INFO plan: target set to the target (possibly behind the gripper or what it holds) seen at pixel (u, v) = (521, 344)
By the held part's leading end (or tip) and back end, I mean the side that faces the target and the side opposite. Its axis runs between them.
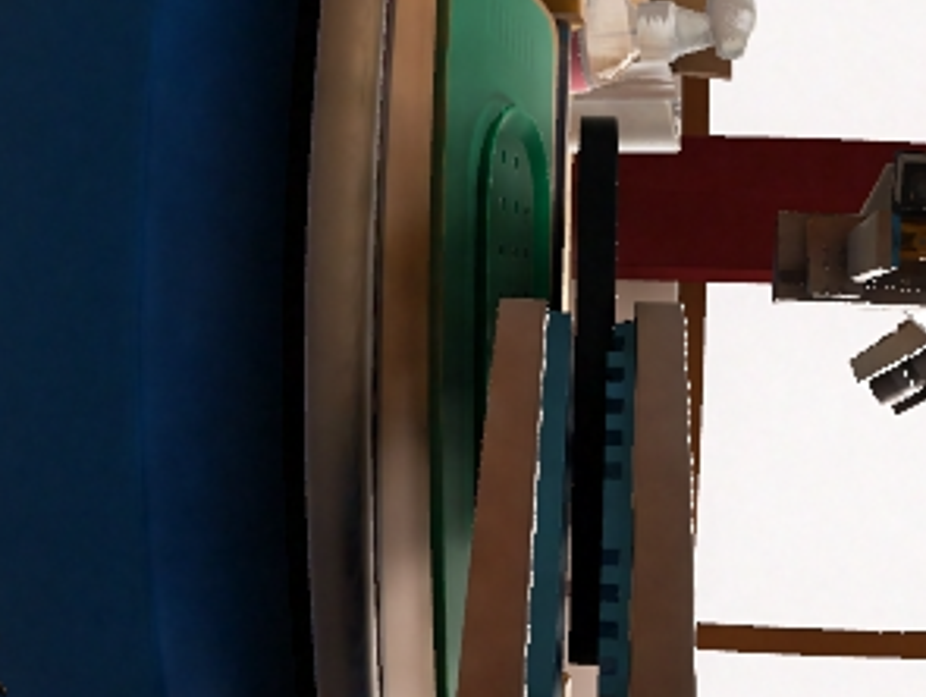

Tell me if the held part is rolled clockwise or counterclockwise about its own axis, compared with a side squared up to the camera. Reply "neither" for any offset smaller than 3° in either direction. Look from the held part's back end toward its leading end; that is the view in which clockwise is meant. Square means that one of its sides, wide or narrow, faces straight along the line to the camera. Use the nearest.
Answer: counterclockwise

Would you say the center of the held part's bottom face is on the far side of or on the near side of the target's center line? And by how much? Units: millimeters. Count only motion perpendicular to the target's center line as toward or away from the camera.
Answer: Can't tell exactly from this view: somewhere between 10 mm to the near side and 2 mm to the far side. I'd look again from closer, or from another side.

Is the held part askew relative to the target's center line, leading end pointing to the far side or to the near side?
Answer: near side

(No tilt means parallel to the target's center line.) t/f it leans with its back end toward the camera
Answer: false

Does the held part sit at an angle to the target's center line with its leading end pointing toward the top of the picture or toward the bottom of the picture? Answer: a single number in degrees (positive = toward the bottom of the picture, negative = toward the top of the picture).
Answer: 1

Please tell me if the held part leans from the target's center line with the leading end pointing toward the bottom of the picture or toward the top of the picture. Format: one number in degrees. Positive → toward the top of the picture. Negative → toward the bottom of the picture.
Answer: -1
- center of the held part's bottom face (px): (589, 345)
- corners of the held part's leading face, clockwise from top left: (579, 105), (598, 202), (593, 437), (567, 682)
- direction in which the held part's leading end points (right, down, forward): [-1.00, -0.03, 0.05]
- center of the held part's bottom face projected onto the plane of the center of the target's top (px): (517, 343)
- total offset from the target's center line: 3 mm
